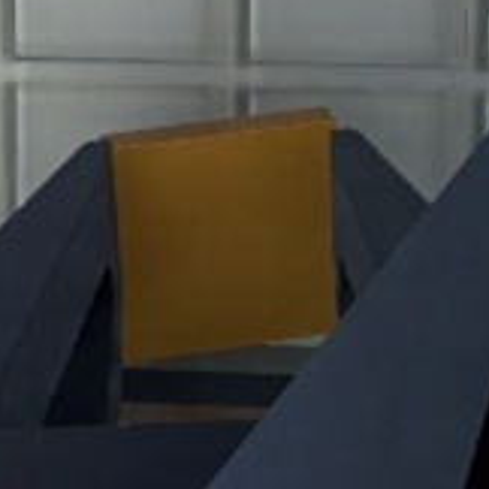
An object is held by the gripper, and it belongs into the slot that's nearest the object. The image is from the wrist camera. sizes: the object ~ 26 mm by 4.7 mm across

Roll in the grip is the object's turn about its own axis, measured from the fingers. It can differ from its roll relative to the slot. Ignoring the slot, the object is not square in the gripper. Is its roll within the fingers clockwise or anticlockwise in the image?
Anticlockwise
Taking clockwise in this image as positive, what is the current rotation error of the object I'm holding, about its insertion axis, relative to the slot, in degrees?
-13.5°
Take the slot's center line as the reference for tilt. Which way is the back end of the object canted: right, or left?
It's canted left.
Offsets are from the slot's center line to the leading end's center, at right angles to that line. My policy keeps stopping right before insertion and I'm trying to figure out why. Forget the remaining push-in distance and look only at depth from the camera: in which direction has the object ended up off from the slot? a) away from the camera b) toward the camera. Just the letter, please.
a
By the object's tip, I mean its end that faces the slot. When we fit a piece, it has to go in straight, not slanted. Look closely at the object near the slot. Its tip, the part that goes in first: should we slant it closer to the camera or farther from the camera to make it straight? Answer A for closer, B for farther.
B
